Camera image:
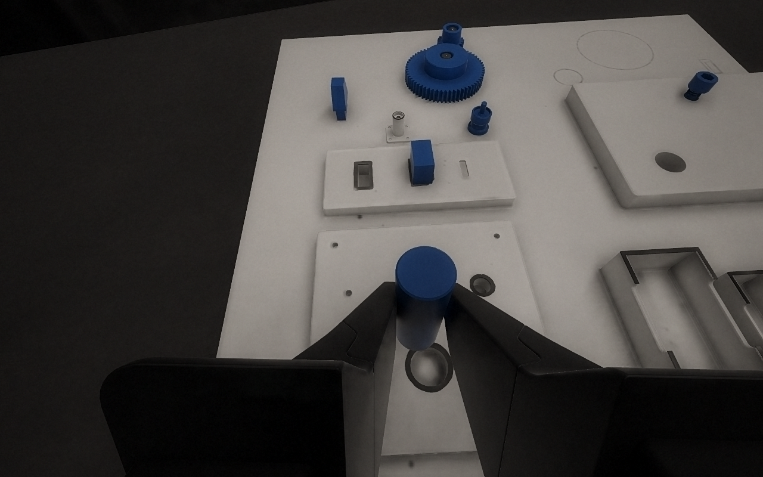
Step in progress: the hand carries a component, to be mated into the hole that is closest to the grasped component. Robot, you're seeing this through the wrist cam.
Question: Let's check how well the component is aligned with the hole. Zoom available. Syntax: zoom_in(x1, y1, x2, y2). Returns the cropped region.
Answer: zoom_in(320, 250, 480, 410)
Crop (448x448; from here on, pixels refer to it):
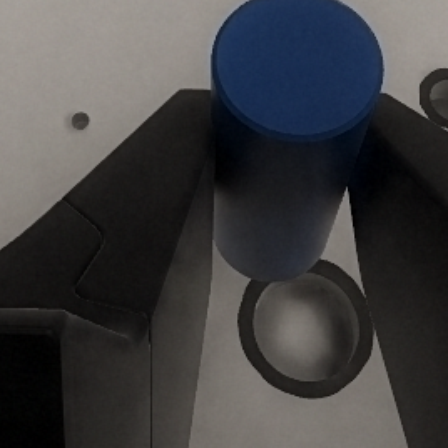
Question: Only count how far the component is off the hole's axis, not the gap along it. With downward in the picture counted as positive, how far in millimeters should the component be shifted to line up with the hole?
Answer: +7 mm
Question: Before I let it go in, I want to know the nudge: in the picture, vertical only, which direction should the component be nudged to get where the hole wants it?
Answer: Down
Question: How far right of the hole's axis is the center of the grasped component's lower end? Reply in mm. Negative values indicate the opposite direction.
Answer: -7
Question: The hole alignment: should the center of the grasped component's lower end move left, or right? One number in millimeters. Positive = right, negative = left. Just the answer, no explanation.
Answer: 7
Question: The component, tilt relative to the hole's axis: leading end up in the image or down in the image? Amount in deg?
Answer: Down, 1 degree
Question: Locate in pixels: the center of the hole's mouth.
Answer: x=306, y=324
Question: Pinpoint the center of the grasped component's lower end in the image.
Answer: x=269, y=223
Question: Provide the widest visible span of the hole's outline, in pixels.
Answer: 113 px
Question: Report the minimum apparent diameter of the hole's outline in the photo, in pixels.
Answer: 104 px
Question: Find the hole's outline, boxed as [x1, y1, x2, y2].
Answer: [252, 270, 359, 381]
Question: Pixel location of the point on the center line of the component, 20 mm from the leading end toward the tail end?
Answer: x=277, y=171
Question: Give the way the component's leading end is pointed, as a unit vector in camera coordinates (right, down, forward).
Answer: [0.04, 0.54, 0.84]
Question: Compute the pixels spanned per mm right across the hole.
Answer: 6.2
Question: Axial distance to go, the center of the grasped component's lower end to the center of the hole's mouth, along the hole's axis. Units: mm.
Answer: Hard to tell when looking along the axis: roughly 20 to 37 mm. A look from the side would settle it.
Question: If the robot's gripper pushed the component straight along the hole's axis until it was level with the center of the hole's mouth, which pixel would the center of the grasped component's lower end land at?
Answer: x=260, y=279
